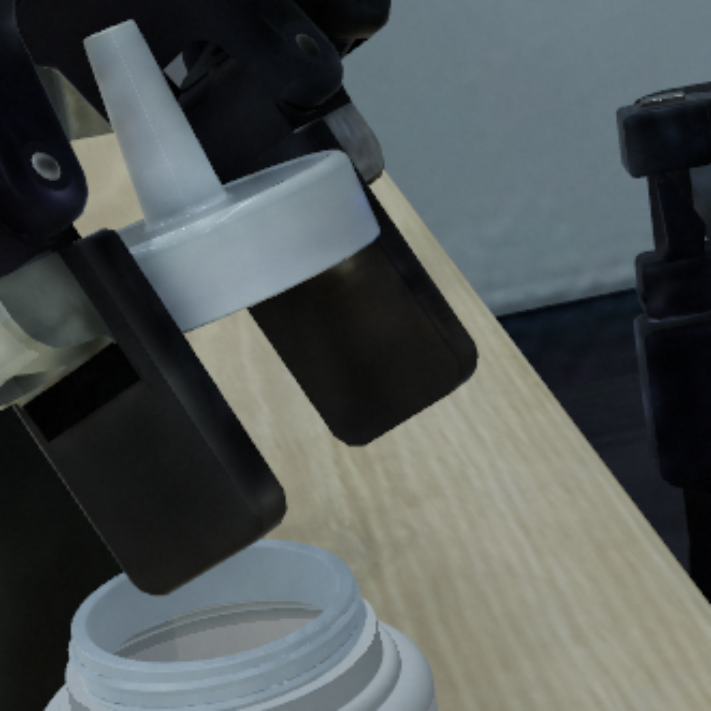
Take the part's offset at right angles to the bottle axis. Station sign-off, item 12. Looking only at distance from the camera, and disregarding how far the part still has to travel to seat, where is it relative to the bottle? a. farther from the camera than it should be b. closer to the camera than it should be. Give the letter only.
a
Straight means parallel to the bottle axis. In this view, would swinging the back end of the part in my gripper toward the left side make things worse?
Yes
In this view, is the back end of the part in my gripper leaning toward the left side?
Yes
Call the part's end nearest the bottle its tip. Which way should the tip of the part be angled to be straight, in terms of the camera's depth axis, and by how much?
Away from the camera, 12°
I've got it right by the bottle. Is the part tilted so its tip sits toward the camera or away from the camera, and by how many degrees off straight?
Tip toward the camera, 12°
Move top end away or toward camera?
toward
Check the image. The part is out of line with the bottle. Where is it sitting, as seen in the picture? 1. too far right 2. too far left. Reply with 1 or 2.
1
